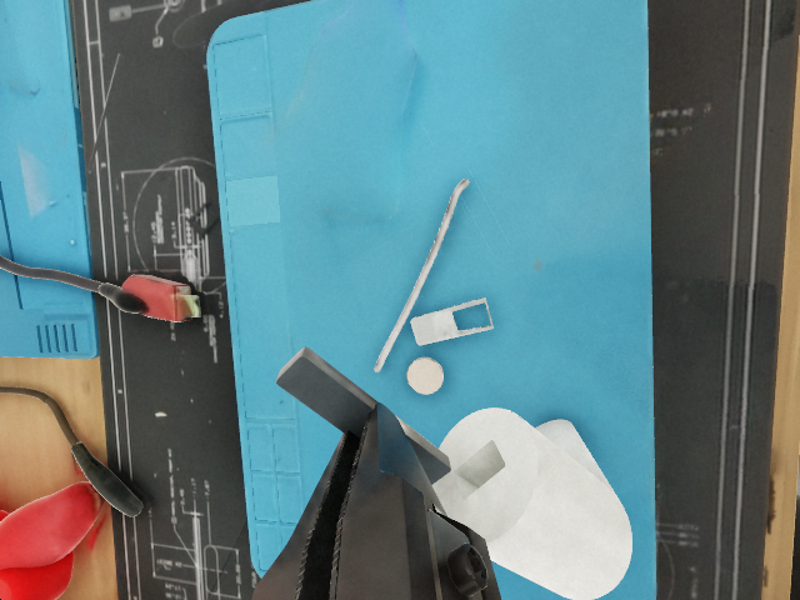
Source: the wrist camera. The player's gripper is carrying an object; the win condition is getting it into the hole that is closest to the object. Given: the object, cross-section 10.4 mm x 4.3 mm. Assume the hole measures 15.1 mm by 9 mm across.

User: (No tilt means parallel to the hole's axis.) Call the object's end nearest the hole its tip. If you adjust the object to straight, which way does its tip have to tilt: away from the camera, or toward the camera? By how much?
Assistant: Away from the camera, 3 degrees

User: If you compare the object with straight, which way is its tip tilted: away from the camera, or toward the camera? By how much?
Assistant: Toward the camera, 3 degrees

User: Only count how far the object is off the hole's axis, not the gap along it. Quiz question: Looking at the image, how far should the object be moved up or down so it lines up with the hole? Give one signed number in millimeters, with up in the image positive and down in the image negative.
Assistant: +6.6 mm

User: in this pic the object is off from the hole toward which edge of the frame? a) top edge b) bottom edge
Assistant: b

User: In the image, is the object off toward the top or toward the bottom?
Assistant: Bottom

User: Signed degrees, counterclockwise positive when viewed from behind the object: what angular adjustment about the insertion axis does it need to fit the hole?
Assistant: +4

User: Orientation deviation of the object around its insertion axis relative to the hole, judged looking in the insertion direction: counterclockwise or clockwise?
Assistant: clockwise

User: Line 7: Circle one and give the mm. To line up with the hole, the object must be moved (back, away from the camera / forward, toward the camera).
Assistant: Forward, toward the camera, 4.7 mm

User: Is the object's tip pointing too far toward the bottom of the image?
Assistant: Yes
